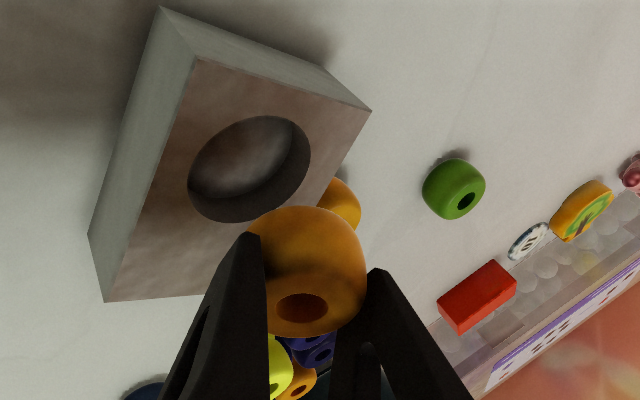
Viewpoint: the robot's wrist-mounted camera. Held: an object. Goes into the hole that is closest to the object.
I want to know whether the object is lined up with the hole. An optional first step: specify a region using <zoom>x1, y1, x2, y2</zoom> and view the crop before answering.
<zoom>120, 50, 460, 390</zoom>
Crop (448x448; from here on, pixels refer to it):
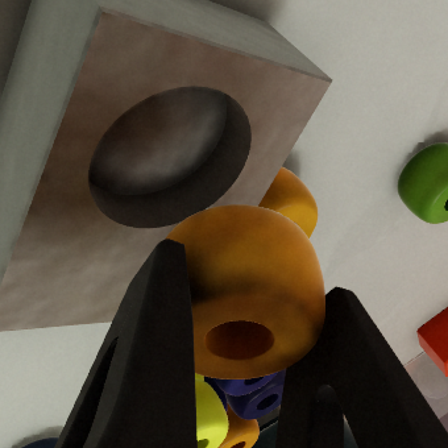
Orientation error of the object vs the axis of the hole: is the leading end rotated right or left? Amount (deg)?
24° right
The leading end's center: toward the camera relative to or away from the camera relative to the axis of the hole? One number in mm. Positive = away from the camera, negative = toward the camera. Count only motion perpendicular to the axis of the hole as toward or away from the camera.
5.0
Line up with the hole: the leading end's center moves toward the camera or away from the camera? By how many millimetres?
5.0 mm toward
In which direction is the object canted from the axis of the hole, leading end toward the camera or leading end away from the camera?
away
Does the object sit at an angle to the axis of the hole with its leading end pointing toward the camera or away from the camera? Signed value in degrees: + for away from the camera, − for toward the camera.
12
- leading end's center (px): [236, 251]
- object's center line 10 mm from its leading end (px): [237, 297]
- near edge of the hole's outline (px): [135, 104]
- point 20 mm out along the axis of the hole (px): [221, 231]
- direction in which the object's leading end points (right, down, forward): [-0.06, -0.68, 0.73]
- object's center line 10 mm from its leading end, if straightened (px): [264, 292]
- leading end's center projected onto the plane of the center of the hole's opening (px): [185, 177]
